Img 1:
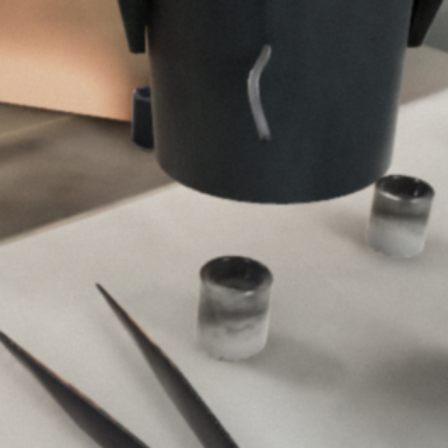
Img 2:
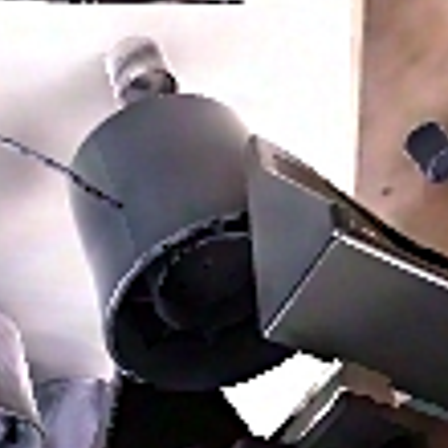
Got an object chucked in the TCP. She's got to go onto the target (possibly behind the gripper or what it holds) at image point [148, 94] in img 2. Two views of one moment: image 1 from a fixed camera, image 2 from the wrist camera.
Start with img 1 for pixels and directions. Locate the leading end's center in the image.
(273, 150)
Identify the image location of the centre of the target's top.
(236, 273)
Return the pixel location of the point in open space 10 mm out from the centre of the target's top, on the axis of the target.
(240, 236)
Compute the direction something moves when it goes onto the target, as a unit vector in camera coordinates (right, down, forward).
[-0.08, 0.85, 0.52]
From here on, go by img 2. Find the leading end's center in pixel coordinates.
(164, 178)
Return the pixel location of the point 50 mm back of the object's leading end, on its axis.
(232, 309)
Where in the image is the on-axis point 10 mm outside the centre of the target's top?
(156, 114)
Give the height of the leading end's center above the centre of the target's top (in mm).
32 mm
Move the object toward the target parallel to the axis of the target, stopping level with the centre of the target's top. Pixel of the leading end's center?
(137, 107)
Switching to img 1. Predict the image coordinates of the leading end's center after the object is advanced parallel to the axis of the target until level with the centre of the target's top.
(259, 275)
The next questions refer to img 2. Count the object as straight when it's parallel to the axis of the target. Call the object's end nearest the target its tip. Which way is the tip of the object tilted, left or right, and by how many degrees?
Left, 3.5 degrees
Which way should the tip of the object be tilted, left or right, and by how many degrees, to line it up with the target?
Right, 3.5 degrees
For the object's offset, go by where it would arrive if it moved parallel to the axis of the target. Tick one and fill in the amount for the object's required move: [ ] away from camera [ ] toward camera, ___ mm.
Toward camera, 3 mm
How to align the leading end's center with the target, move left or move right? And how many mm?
Right, 5 mm
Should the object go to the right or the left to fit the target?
It should go to the right.
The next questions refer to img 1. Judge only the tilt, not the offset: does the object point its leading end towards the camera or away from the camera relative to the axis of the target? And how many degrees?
Away, 0.6 deg
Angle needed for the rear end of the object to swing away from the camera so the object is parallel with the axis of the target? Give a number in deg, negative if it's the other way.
0.6
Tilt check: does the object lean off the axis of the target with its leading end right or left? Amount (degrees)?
Right, 4.4 deg
